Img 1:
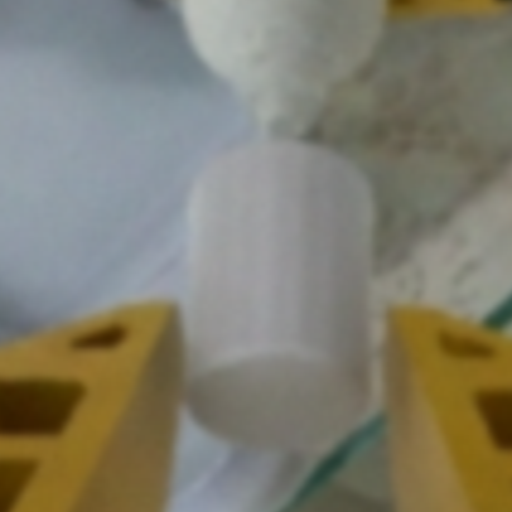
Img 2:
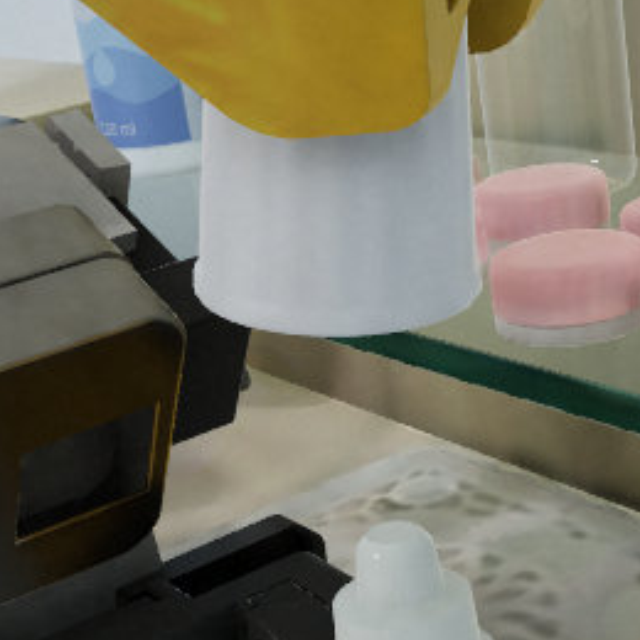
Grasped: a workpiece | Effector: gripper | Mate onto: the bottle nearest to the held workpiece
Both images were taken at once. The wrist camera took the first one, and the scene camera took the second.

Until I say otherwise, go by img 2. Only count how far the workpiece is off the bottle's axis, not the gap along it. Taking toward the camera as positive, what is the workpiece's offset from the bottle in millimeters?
-1 mm
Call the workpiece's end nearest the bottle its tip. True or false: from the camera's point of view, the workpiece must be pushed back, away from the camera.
False
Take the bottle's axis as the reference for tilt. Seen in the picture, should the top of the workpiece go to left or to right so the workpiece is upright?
left
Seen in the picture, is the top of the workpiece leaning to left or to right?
right
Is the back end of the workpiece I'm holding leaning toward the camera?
Yes.
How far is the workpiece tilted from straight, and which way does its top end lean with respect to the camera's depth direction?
3.2 degrees, top end toward the camera
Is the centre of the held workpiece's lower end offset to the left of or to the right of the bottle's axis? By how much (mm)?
left, 1 mm
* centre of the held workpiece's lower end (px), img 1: [281, 205]
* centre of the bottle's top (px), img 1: [282, 127]
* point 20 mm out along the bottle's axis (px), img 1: [279, 200]
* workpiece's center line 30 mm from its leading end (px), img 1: [276, 407]
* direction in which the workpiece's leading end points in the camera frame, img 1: [0.02, -0.62, 0.78]
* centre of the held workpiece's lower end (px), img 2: [337, 287]
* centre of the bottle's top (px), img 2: [392, 532]
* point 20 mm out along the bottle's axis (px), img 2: [360, 323]
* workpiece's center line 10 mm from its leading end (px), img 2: [337, 174]
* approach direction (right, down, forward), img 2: [0.15, 0.93, 0.34]
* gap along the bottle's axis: 23 mm
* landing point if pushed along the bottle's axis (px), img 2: [376, 530]
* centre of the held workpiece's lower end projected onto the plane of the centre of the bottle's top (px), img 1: [284, 118]
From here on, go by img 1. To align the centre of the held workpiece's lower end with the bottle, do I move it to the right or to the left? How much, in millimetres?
0 mm
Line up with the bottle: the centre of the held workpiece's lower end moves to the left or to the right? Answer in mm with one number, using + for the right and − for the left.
0
